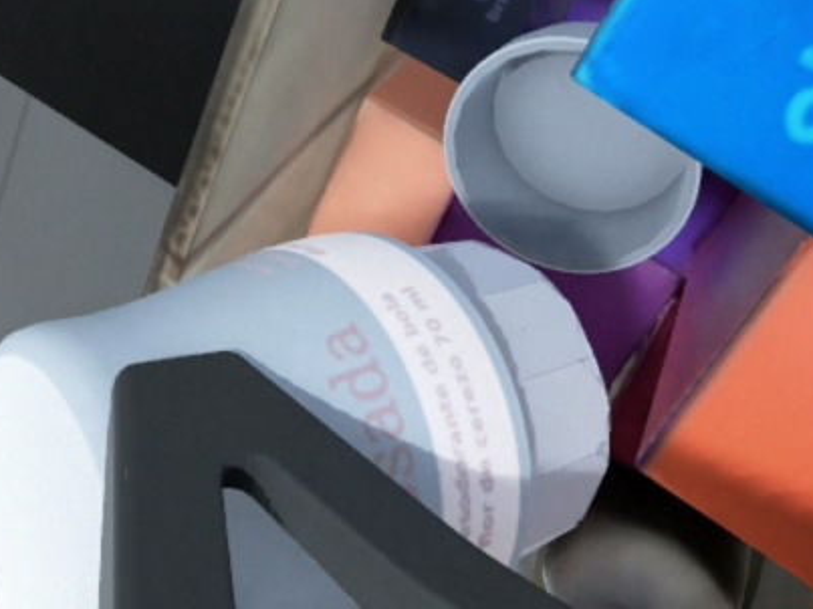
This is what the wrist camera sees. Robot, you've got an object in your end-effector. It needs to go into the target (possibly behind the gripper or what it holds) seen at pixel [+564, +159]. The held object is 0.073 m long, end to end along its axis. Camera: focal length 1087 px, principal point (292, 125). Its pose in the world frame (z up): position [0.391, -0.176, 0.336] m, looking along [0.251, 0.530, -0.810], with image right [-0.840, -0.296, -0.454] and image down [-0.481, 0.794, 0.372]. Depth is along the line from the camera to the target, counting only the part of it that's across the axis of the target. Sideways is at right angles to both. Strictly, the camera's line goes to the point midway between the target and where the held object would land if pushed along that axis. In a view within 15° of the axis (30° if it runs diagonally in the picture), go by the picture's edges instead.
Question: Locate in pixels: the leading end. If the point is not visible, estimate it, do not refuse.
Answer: (484, 389)

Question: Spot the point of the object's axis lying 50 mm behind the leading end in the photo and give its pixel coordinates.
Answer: (208, 479)

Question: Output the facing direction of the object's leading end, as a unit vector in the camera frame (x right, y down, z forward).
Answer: [0.79, -0.08, 0.60]

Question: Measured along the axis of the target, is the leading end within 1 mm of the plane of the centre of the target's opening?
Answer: no

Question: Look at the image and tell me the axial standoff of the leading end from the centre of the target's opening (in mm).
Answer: 73.9 mm

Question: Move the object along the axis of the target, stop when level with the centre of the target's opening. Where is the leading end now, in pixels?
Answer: (595, 186)

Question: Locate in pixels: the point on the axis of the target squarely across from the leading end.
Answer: (443, 351)

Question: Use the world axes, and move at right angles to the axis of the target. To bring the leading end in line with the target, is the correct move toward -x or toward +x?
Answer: +x

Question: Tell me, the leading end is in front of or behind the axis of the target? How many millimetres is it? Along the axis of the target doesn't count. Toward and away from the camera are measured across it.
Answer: behind, 2.0 mm

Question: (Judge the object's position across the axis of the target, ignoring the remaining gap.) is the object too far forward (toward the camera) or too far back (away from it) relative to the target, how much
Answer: too far back, 2.0 mm

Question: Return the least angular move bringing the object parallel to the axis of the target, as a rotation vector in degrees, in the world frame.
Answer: [-1, -29, 0]

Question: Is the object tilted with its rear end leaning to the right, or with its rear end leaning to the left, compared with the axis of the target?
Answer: left

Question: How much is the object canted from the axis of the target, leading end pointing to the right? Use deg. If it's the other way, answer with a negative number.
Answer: 29

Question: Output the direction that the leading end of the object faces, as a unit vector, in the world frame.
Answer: [-0.48, 0.02, -0.88]

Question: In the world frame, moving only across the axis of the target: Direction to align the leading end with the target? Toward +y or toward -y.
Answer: -y
